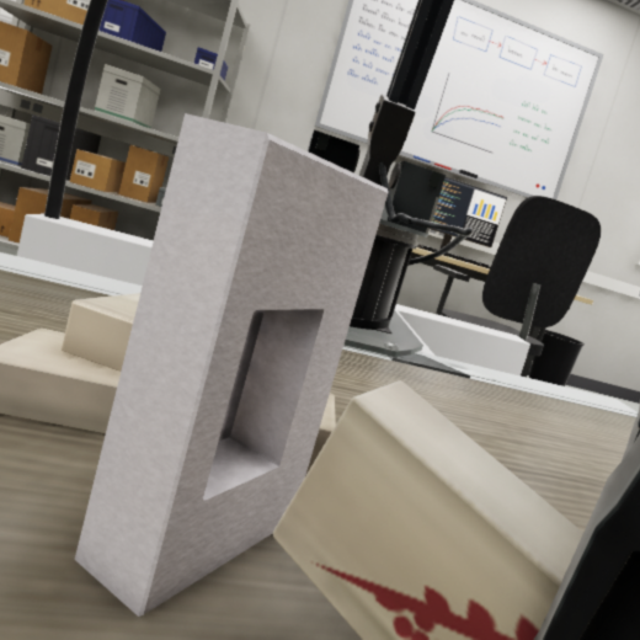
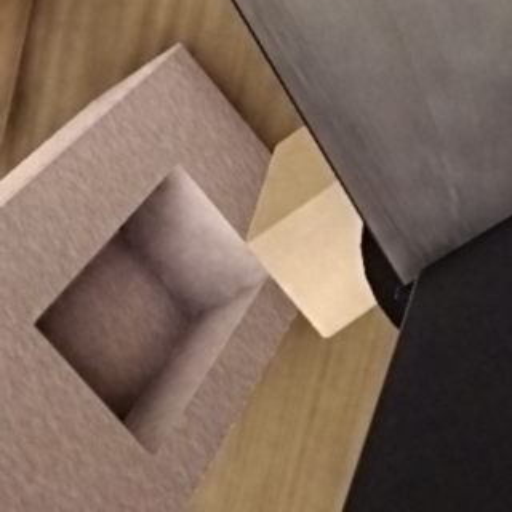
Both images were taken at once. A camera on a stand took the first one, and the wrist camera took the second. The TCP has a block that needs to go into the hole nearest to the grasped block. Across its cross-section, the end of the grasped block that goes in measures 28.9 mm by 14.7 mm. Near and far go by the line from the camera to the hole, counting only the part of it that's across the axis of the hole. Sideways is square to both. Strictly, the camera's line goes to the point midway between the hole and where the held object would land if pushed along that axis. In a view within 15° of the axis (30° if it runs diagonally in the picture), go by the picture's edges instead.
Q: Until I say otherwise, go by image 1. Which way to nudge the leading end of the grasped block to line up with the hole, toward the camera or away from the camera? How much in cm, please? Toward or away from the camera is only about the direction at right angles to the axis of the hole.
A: Away, 0.2 cm
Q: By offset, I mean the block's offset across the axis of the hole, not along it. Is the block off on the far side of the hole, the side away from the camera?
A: No
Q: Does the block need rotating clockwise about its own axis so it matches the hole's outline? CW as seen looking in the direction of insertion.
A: Yes
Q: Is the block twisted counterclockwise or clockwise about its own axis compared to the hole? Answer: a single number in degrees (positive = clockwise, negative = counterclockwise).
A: -3
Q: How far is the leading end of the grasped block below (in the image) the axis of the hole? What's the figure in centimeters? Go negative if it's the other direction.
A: 0.3
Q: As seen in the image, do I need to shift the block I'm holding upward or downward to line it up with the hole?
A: upward
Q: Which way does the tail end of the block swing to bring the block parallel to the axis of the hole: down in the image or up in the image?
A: Up
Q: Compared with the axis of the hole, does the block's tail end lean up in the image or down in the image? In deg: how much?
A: Down, 15°
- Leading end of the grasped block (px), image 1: (336, 454)
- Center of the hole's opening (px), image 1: (268, 397)
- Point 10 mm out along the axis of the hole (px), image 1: (310, 419)
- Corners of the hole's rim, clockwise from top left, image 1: (254, 310), (324, 308), (279, 466), (201, 502)
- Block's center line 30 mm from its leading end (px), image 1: (481, 596)
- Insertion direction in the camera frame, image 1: [-0.86, -0.30, 0.41]
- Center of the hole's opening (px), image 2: (167, 295)
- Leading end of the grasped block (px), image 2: (297, 235)
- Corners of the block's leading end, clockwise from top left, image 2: (274, 145), (341, 226), (324, 343), (242, 246)
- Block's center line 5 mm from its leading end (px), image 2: (331, 211)
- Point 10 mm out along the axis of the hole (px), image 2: (227, 258)
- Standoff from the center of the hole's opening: 1.8 cm
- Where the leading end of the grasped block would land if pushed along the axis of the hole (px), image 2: (187, 301)
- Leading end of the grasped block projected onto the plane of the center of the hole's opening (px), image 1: (255, 409)
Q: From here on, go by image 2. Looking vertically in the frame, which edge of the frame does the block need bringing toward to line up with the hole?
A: The top edge
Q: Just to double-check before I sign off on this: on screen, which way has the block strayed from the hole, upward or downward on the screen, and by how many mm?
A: Downward, 2 mm
